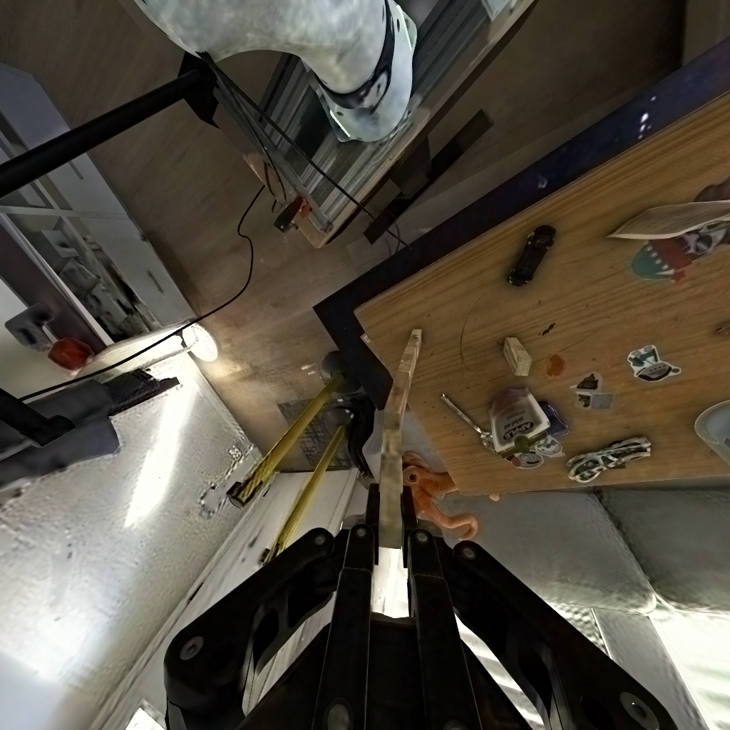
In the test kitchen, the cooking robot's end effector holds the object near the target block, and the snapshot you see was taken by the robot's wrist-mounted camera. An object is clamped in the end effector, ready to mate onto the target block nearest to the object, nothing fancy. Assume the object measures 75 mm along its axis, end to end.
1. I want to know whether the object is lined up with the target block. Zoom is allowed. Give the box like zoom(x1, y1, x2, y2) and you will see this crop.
zoom(290, 390, 460, 560)
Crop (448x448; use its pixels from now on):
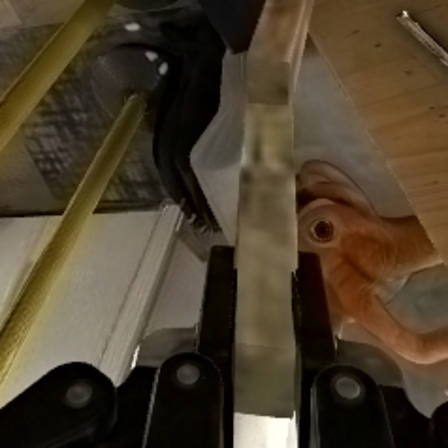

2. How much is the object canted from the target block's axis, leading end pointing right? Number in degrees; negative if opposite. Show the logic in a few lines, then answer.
Leading end at (266,134)
50 mm back along its center line: (264,274)
If it were straight, that would be at (229,277)
The difference has a component of 33.5 px right
At about 4.07 px/mm, that's 33.5 / 4.07 = 8.2 mm
Its rear end leans asin(8.2 / 50) = 9° that way, so its leading end points left
=> -9

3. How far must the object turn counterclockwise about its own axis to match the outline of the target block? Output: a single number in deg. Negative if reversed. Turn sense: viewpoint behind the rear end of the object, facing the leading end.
+3

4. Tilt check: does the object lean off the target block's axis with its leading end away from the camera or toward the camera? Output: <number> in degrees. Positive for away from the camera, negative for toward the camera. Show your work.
If it were straight, the object would be seen about 47° from end-on
It's seen about 42° from end-on
Its rear end leans 47 - 42 = 5° toward the camera, so its leading end points away from the camera
=> +5

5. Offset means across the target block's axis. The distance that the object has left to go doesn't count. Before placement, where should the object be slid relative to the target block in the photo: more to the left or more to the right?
It should be slid more to the left.

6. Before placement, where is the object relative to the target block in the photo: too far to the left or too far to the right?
It's too far to the right.
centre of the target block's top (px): (267,87)
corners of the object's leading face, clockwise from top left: (244,101), (292,105), (287,164), (242,161)
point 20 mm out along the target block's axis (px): (255,128)
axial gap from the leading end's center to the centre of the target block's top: 19.1 mm
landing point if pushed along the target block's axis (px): (277,94)
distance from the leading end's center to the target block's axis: 4.1 mm
